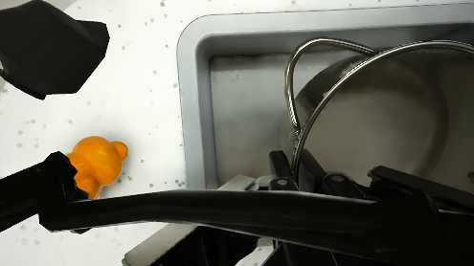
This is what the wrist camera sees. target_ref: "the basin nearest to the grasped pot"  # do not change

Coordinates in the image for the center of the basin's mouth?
(343, 133)
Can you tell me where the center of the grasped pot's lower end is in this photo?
(355, 135)
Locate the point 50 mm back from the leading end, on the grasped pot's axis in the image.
(397, 159)
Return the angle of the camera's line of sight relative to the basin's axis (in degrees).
27°
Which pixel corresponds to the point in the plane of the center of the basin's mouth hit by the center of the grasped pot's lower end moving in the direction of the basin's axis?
(344, 131)
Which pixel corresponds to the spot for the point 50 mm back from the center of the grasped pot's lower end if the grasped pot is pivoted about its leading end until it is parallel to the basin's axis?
(399, 150)
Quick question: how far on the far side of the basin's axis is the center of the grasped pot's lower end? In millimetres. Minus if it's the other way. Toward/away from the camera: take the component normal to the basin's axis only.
0.6
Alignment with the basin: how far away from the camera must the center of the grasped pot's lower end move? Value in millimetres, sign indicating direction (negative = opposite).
-0.6
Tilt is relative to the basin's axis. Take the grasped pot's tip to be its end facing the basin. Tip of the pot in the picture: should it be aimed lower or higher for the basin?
lower
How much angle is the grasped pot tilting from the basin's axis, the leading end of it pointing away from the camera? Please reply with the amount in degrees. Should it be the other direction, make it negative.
-2
